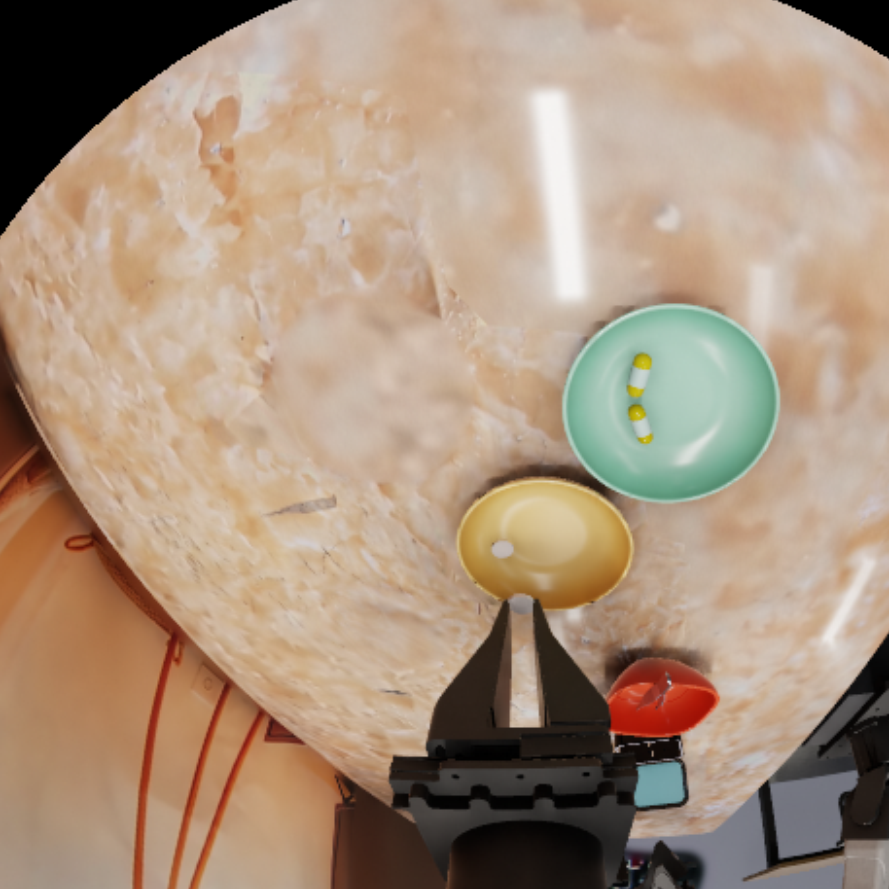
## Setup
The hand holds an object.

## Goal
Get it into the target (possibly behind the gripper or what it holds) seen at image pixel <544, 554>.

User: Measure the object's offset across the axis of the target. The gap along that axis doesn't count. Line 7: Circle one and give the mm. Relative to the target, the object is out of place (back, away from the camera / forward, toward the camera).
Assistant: Forward, toward the camera, 10.7 mm
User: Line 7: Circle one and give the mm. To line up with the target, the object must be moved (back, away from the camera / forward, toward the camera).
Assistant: Back, away from the camera, 10.7 mm
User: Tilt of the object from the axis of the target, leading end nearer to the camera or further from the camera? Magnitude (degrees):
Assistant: Hard to tell from this view: somewhere between 14.0° nearer and 15.0° further. I'd look again from closer, or from another side.
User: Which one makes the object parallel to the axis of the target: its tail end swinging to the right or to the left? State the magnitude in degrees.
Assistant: Can't tell exactly from this view: probably between 16.0° left and 13.0° right. A closer look or another angle would help.
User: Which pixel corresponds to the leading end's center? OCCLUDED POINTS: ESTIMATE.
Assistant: [521, 600]
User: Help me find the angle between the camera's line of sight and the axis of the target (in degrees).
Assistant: 43.1°
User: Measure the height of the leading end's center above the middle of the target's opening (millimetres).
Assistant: 43.7 mm
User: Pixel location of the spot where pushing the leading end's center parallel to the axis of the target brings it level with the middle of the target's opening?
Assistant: [528, 538]
